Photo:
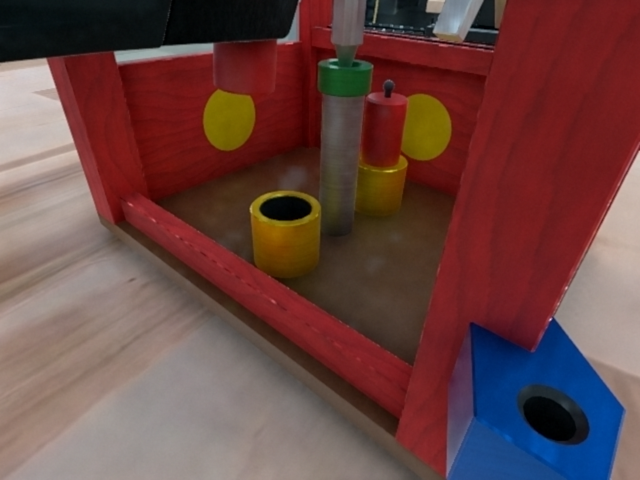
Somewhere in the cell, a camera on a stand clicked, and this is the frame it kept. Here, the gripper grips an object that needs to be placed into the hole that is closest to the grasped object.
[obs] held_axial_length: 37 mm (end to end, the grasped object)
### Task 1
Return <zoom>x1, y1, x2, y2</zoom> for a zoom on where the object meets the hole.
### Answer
<zoom>120, 0, 380, 260</zoom>
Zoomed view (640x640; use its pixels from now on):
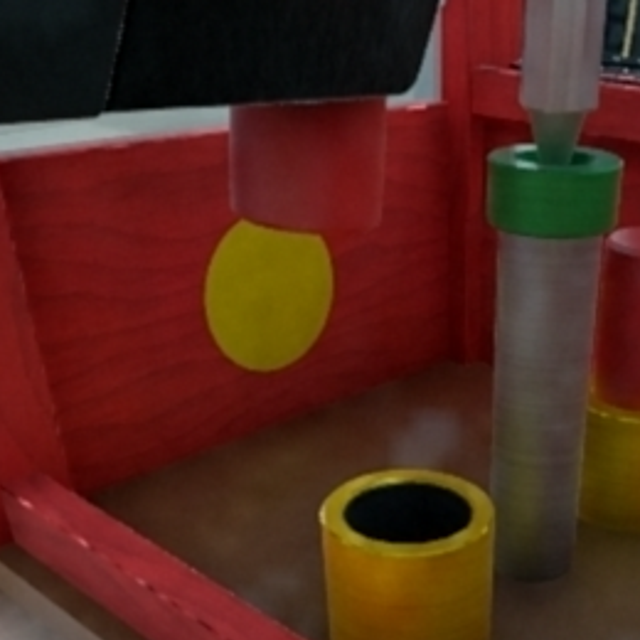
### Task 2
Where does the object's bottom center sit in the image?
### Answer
[307, 220]
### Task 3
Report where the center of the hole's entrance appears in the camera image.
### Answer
[408, 508]
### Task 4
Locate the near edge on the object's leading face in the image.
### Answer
[304, 236]
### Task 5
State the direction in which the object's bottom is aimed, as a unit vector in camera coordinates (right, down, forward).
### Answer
[-0.11, 0.85, 0.51]
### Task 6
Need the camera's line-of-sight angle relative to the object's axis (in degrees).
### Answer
78.9
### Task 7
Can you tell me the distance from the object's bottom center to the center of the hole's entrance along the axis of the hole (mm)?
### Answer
32.3
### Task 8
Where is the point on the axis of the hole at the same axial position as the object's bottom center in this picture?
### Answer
[402, 218]
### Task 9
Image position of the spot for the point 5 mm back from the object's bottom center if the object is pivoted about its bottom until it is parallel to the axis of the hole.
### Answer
[302, 164]
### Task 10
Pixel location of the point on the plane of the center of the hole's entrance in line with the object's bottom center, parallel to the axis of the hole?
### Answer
[328, 515]
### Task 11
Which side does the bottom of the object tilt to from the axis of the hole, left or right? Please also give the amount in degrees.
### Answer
5.2° left
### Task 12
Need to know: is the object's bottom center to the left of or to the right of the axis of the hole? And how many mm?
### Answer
9.1 mm left
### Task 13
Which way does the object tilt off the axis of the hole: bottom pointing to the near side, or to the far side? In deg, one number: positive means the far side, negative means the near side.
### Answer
-2.5
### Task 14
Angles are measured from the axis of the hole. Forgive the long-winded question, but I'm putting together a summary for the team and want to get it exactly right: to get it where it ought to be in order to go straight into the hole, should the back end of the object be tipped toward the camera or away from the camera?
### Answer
Toward
